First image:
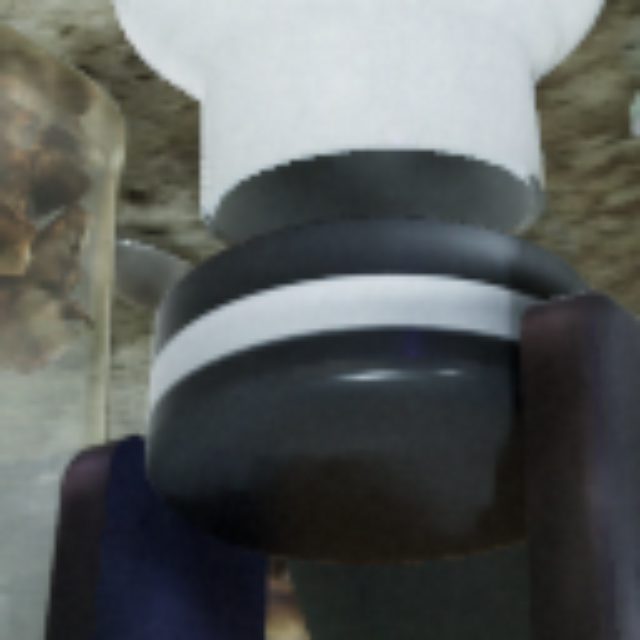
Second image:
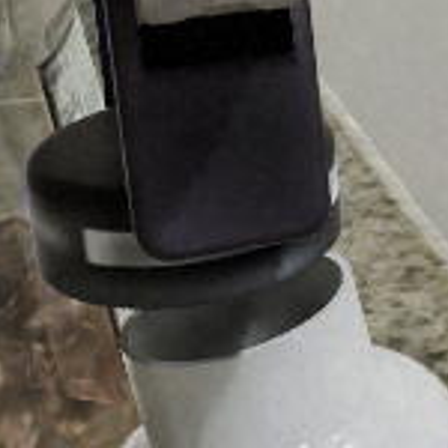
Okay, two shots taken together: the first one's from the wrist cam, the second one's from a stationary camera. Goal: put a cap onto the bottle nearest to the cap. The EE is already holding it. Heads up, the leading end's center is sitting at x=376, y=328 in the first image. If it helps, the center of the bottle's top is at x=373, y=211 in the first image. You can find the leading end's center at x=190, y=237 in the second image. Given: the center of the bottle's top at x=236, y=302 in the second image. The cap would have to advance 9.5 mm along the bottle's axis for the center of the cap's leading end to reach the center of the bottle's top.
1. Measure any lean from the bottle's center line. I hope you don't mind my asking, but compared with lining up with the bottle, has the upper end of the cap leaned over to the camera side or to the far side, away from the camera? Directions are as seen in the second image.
Camera side
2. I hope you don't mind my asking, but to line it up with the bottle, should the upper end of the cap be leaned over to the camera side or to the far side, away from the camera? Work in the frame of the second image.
Far side
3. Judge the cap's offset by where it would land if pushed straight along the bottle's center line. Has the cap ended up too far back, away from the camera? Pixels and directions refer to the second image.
Yes
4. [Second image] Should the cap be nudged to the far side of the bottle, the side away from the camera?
No
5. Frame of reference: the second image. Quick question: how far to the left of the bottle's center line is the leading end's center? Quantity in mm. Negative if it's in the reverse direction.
3.4
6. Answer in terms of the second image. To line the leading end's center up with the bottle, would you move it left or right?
Right
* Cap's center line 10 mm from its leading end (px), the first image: x=381, y=437
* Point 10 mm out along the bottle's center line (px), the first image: x=380, y=320
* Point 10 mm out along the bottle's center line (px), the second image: x=216, y=231
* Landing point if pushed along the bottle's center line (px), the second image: x=209, y=303
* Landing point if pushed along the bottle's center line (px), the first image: x=371, y=227
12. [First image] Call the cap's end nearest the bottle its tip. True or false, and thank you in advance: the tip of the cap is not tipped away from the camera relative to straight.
False
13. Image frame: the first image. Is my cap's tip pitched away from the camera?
Yes.
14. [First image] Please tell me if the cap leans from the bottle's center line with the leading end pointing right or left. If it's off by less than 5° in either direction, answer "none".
none
